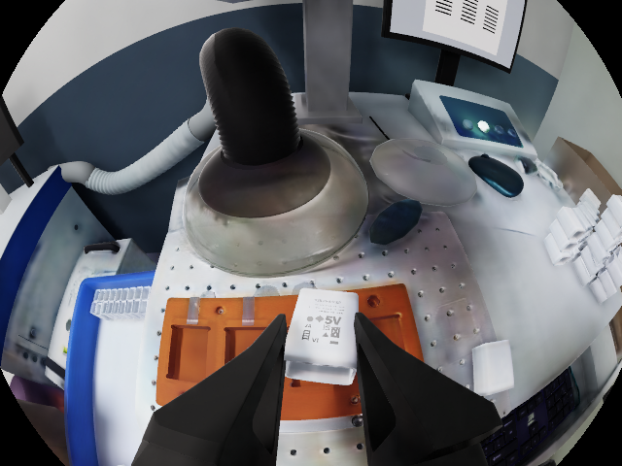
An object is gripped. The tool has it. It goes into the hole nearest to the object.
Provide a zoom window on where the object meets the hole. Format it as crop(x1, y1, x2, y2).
crop(260, 280, 410, 430)
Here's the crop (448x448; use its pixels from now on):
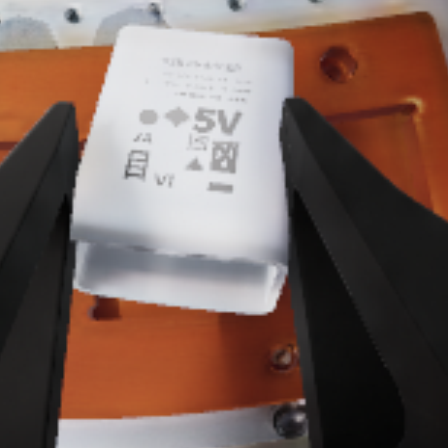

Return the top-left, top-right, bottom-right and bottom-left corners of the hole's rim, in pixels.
[78, 137], [231, 126], [252, 308], [88, 321]

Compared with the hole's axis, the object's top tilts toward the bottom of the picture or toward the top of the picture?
up

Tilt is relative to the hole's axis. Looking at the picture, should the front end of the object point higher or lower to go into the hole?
higher

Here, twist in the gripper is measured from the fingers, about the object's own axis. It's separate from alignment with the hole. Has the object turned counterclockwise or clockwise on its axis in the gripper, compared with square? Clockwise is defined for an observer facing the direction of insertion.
clockwise

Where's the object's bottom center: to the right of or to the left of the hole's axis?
right

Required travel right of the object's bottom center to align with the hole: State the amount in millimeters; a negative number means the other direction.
-4.9

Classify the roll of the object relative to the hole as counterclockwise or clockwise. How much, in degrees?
clockwise, 13°

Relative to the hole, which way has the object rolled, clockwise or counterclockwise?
clockwise

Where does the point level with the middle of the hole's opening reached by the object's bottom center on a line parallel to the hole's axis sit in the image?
[182, 223]

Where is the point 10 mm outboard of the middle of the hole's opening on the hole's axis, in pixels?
[162, 217]

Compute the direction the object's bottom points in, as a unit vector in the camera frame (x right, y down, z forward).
[0.02, 0.84, 0.55]

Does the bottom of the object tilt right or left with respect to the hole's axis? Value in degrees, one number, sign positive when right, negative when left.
0

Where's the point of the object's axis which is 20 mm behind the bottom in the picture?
[191, 137]

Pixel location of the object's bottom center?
[188, 195]

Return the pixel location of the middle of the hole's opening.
[162, 223]

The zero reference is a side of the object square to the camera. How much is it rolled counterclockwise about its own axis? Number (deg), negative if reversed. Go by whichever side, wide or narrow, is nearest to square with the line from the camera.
-5

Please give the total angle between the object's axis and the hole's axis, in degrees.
19°
